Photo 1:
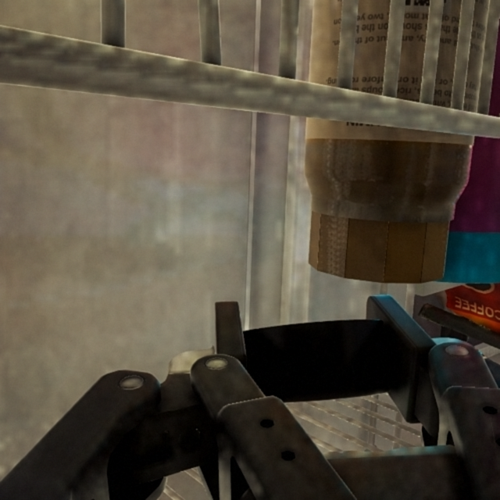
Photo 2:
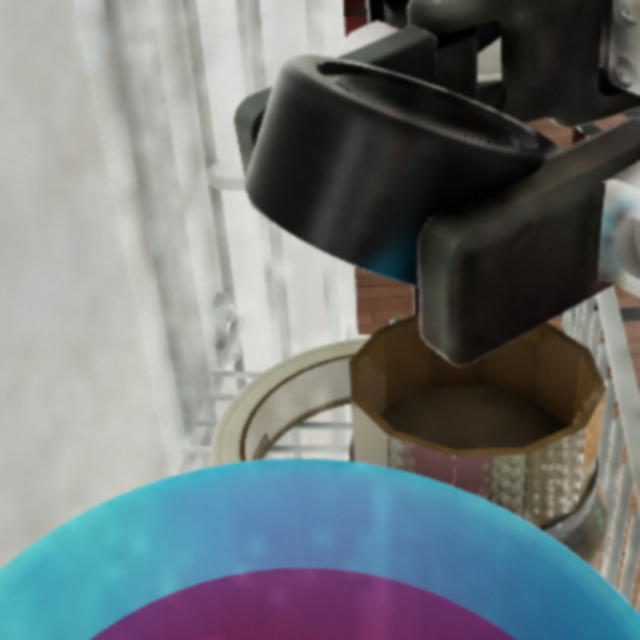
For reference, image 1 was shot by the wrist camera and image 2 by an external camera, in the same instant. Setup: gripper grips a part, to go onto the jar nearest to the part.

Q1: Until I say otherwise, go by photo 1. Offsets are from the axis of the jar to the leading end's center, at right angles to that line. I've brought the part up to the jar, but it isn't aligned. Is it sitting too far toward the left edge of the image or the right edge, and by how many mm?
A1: The left edge, 17.9 mm
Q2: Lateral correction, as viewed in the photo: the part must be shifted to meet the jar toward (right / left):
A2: Right
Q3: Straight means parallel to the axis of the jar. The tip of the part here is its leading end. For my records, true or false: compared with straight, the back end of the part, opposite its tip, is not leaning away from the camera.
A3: True
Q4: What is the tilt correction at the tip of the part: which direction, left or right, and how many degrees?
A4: Right, 11°
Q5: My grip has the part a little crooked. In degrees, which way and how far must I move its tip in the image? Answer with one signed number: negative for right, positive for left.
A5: -11°
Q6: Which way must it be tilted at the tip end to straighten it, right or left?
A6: right
